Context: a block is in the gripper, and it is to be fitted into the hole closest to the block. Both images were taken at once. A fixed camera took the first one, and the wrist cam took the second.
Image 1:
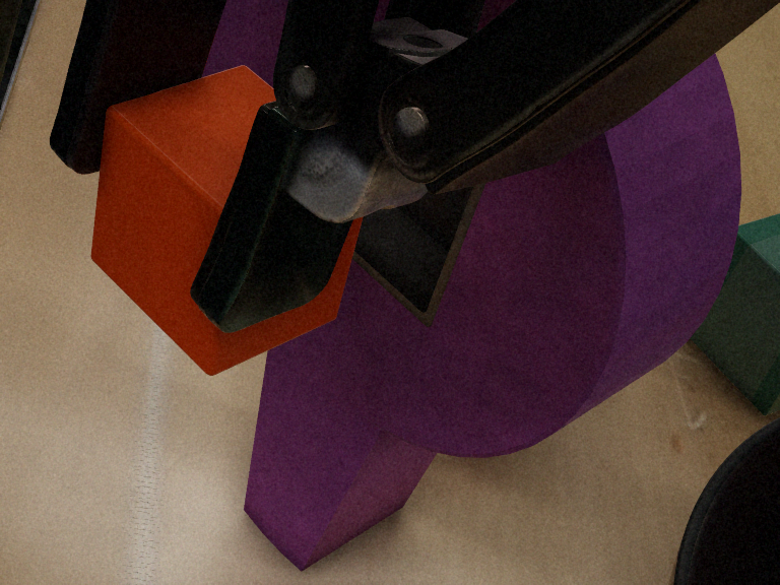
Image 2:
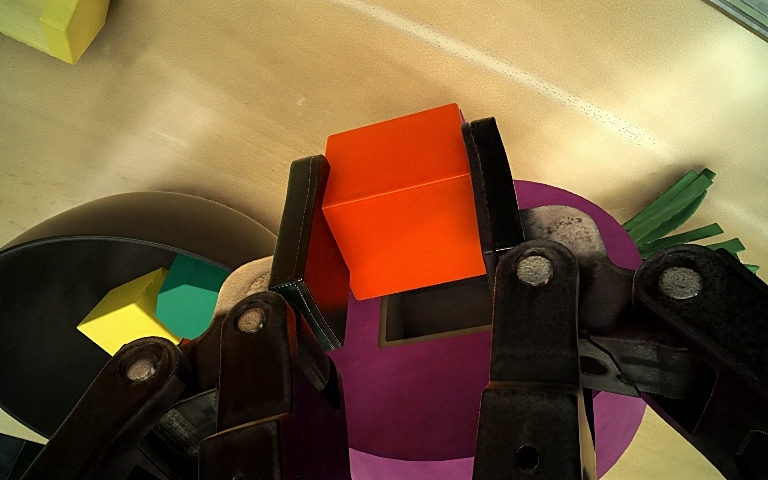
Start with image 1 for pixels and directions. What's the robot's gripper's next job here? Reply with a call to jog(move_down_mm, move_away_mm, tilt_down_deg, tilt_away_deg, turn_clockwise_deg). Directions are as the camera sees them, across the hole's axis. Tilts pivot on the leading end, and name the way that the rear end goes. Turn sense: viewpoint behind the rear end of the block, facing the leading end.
jog(5.9, 8.3, 1, -1, 3)
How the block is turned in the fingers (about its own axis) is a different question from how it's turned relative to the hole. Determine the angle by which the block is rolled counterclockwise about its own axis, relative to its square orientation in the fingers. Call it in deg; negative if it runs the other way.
3
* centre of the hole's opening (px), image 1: [384, 190]
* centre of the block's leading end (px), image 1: [292, 192]
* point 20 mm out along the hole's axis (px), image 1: [302, 226]
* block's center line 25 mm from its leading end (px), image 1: [171, 240]
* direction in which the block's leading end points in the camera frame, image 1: [0.71, -0.34, 0.62]
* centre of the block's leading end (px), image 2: [421, 245]
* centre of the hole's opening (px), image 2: [445, 287]
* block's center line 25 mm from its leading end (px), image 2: [394, 160]
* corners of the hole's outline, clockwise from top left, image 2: [389, 260], [498, 238], [512, 320], [385, 342]
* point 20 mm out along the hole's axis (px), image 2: [427, 234]
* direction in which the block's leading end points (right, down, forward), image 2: [0.28, 0.75, 0.60]
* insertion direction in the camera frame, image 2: [0.30, 0.75, 0.60]
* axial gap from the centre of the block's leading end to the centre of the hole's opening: 25.3 mm
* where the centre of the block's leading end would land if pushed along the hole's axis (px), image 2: [445, 313]
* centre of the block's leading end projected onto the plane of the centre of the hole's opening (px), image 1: [399, 148]
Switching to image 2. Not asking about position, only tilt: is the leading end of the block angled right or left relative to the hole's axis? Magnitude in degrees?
left, 1 deg
